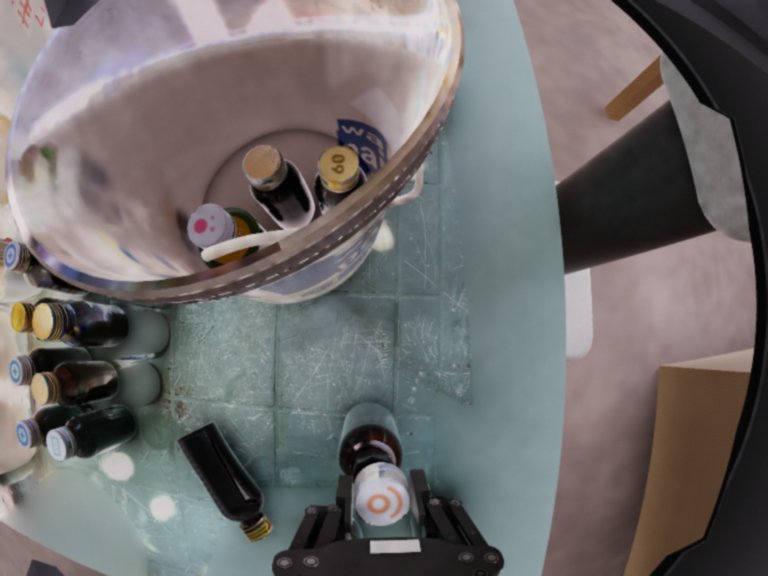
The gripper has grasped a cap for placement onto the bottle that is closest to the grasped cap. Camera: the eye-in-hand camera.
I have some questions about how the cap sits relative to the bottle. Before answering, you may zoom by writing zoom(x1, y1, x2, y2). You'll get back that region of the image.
zoom(330, 440, 430, 540)
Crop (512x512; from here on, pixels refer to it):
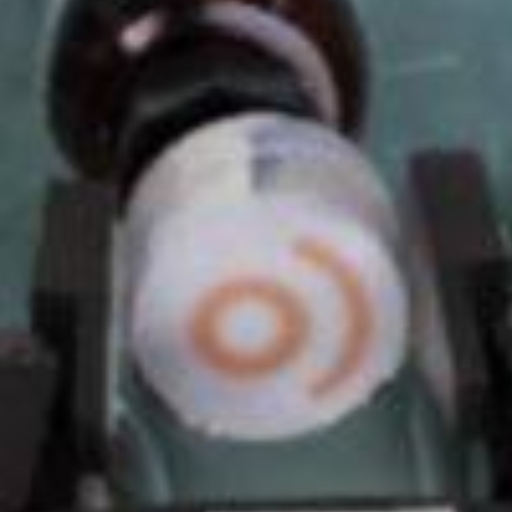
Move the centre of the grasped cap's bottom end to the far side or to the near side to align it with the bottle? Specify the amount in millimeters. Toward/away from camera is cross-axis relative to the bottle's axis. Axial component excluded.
near side, 1.8 mm
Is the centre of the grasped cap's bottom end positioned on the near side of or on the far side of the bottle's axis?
far side
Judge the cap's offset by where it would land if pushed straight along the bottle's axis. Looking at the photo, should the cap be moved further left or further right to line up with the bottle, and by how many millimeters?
Further left, 2.8 mm
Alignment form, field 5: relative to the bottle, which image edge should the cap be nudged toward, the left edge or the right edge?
Left edge
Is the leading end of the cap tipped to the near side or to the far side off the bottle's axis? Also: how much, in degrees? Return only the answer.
0°
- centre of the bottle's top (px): (226, 187)
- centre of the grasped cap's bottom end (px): (257, 242)
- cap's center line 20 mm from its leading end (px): (268, 322)
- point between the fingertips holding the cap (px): (261, 225)
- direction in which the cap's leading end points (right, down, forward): [-0.06, 0.11, 0.99]
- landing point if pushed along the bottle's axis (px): (252, 198)
